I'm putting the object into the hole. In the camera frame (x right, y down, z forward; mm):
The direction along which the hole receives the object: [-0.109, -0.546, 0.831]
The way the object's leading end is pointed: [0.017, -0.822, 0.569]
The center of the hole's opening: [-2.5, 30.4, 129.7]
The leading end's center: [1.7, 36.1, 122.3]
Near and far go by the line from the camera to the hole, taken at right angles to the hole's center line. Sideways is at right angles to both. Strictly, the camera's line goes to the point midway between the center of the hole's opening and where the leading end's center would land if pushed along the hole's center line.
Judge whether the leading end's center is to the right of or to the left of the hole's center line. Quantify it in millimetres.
3 mm right
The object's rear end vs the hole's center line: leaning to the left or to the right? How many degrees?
9 degrees left
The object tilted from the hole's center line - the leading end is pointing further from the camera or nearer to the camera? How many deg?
21 degrees nearer
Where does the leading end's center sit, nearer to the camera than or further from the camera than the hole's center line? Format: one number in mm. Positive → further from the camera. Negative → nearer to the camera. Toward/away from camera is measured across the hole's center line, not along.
+1
